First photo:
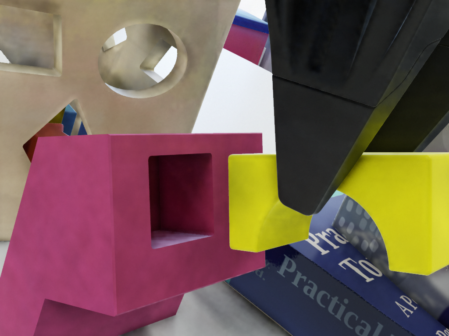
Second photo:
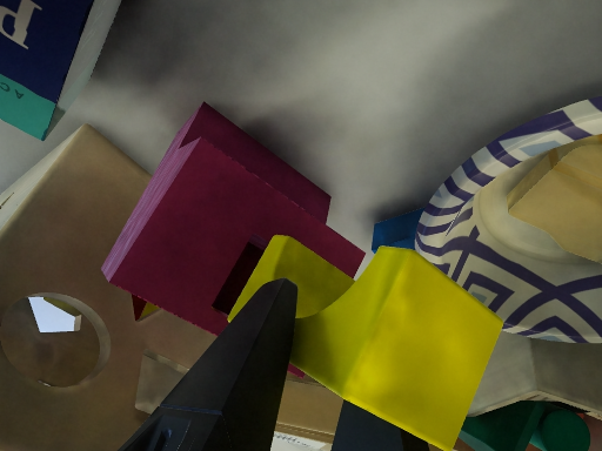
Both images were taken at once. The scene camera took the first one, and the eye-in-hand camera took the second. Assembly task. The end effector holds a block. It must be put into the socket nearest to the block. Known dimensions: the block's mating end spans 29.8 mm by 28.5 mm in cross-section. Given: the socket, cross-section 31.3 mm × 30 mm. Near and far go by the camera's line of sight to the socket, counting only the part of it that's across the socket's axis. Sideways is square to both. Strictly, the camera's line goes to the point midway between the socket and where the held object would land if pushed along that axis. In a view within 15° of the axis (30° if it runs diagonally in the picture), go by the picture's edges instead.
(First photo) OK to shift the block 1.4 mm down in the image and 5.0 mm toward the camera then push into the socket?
Yes. It's already straight, so go ahead.

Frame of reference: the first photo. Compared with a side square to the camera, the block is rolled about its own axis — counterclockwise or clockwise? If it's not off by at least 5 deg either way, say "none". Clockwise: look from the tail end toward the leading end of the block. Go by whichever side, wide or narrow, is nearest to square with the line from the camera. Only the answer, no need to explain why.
Counterclockwise

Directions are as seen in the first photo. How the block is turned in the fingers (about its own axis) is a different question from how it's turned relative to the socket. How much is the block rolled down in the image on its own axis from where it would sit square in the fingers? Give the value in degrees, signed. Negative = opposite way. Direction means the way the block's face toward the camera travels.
0
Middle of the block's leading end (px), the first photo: [256, 198]
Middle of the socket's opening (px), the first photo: [183, 198]
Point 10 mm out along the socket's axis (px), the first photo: [205, 199]
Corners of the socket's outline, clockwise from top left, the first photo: [148, 155], [211, 152], [214, 235], [151, 249]
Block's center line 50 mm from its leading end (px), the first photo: [412, 208]
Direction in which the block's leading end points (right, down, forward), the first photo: [-0.77, -0.02, 0.63]
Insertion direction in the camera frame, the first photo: [-0.78, -0.01, 0.63]
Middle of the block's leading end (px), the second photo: [288, 298]
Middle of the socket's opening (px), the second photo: [267, 290]
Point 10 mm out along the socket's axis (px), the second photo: [279, 294]
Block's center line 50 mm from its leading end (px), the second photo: [399, 341]
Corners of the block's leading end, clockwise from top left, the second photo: [273, 233], [344, 280], [302, 361], [224, 319]
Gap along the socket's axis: 26.9 mm
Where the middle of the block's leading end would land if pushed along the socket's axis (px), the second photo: [255, 285]
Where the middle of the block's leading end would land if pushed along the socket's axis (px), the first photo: [193, 194]
